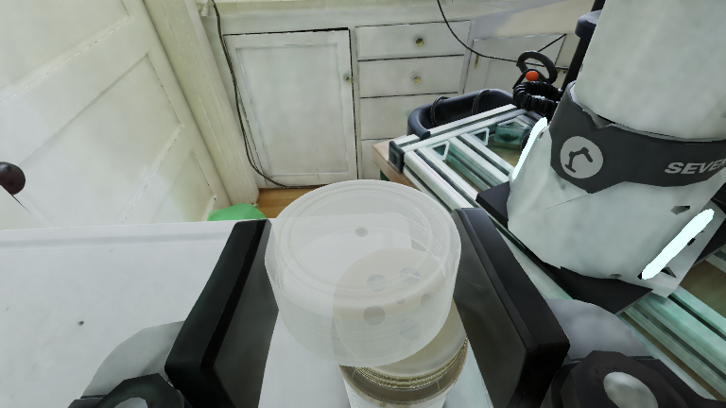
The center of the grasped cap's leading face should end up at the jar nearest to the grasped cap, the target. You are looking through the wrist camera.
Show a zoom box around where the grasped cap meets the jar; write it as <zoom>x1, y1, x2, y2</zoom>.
<zoom>190, 88, 510, 408</zoom>
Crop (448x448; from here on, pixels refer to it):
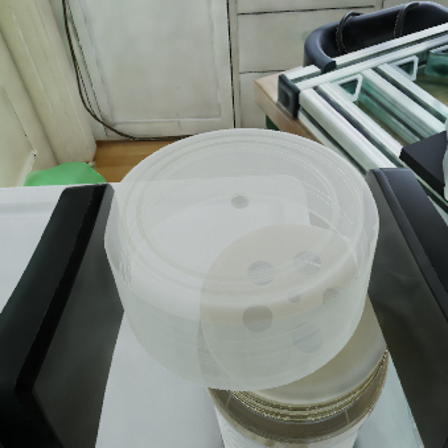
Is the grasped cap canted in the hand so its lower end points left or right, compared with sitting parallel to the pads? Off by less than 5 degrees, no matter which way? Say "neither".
neither
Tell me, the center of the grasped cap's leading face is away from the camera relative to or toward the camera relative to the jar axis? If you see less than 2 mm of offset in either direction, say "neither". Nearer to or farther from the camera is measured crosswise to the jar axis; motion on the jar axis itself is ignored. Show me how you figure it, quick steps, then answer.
Lower end at (243, 272), jar at (294, 295)
Gap along the axis ≈ 12.6 mm
Pushed straight on, it lands at (246, 306)
Its miss has a component of 11.3 px toward the camera
Scale that way ≈ 4.44 px/mm
Offset = 11.3 / 4.44 = 2.5 mm
So: toward
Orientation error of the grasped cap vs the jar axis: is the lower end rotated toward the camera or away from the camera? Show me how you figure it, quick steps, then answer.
Lower end at (243, 272)
10 mm back along its center line: (241, 234)
If it were straight, that would be at (241, 239)
The difference has a component of 5.3 px away from the camera
At about 4.74 px/mm, that's 5.3 / 4.74 = 1.1 mm
Its back end leans asin(1.1 / 10) = 6° that way, so its lower end points toward the camera
So: toward
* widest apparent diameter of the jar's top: 195 px
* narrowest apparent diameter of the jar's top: 174 px
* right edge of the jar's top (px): (391, 296)
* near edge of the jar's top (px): (299, 398)
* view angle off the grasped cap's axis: 39 degrees
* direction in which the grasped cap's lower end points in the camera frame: [0.03, 0.80, 0.60]
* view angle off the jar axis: 30 degrees
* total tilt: 6 degrees
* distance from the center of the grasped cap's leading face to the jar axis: 10.1 mm
